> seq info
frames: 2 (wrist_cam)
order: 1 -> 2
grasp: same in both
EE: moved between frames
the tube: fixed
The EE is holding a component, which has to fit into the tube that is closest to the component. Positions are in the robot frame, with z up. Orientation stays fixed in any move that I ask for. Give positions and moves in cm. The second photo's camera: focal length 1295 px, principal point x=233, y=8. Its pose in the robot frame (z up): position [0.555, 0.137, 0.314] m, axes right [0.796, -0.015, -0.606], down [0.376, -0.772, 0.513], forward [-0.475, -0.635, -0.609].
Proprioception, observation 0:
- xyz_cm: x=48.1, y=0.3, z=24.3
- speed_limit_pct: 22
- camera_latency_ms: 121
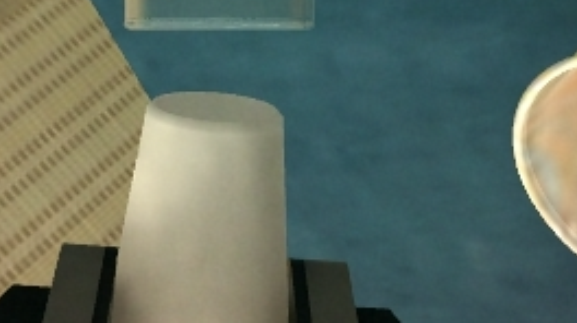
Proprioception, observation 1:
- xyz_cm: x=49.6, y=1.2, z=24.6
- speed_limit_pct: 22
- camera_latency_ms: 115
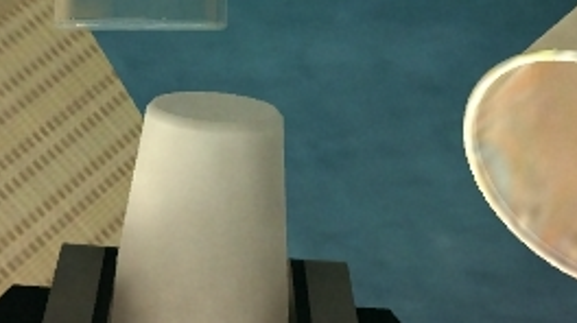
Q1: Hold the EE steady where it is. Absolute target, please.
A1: x=49.6, y=1.2, z=24.6
